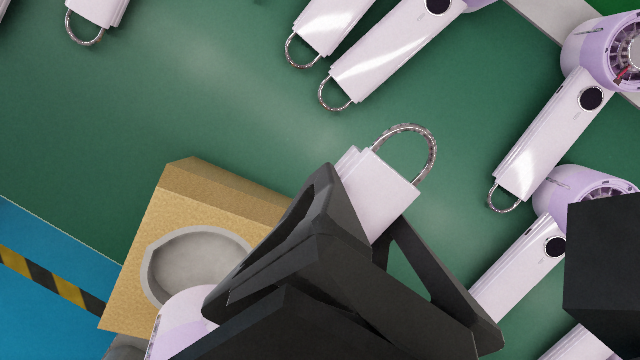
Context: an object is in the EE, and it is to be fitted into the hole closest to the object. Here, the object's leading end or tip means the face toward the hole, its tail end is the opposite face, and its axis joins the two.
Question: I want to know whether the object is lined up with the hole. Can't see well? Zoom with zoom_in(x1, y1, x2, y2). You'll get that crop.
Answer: zoom_in(100, 150, 310, 360)
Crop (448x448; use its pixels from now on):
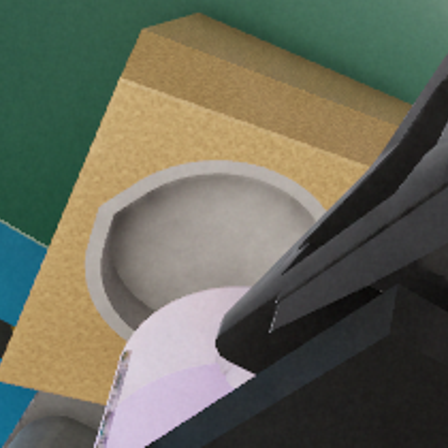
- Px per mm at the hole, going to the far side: 2.6
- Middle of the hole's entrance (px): (217,268)

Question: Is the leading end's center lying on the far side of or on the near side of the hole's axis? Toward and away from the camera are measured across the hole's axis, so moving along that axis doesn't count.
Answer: Far side

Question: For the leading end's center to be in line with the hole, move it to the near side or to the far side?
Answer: Near side
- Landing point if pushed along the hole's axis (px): (242,295)

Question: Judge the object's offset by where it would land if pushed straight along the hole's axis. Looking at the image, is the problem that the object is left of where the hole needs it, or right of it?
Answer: It's right of it.

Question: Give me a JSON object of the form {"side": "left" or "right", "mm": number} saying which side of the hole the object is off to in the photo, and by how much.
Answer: {"side": "right", "mm": 8.6}
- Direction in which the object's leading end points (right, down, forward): [-0.17, -0.40, 0.90]
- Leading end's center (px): (236,373)

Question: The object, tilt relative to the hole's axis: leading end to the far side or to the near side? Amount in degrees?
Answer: 1 deg to the near side

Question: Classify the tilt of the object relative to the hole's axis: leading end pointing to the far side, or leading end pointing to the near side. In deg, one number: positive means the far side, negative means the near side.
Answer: -1
